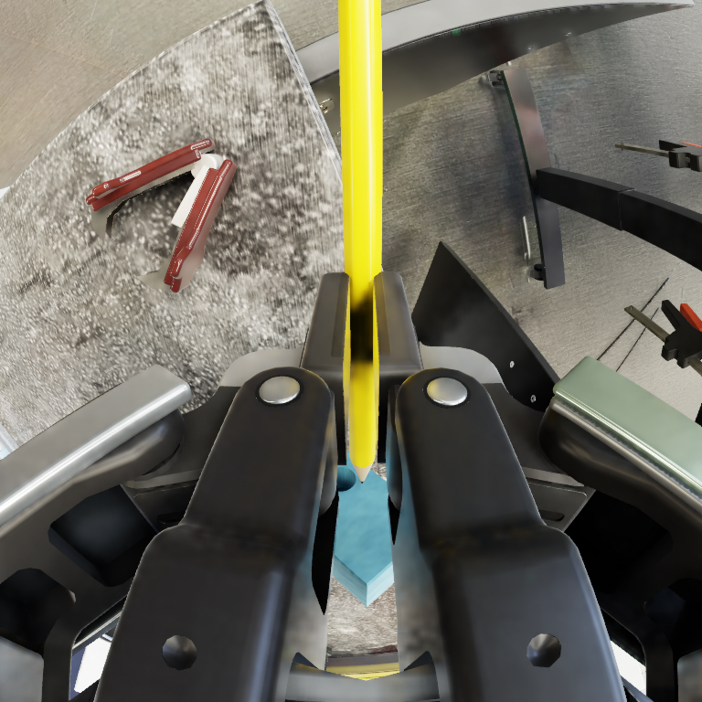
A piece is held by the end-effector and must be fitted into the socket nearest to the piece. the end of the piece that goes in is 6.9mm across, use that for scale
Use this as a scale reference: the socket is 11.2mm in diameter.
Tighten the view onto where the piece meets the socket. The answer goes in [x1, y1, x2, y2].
[290, 380, 440, 530]
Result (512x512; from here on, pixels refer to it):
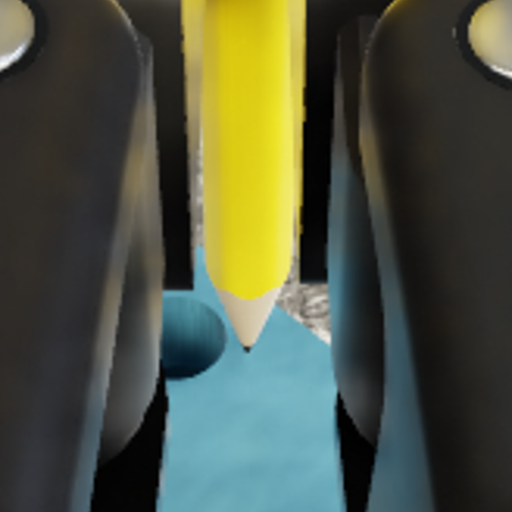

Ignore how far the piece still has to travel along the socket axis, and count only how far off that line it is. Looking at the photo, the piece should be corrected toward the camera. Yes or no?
No

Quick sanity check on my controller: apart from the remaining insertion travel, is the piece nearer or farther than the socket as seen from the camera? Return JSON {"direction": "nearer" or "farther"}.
{"direction": "nearer"}

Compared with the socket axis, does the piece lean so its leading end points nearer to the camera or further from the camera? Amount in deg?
Further, 1°
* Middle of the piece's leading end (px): (247, 352)
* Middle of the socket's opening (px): (172, 337)
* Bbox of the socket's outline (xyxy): [119, 296, 226, 380]
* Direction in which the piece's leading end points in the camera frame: [0.02, 0.83, 0.55]
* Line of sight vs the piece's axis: 36°
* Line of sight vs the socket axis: 38°
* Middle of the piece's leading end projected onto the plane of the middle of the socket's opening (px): (247, 355)
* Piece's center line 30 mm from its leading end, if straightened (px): (245, 140)
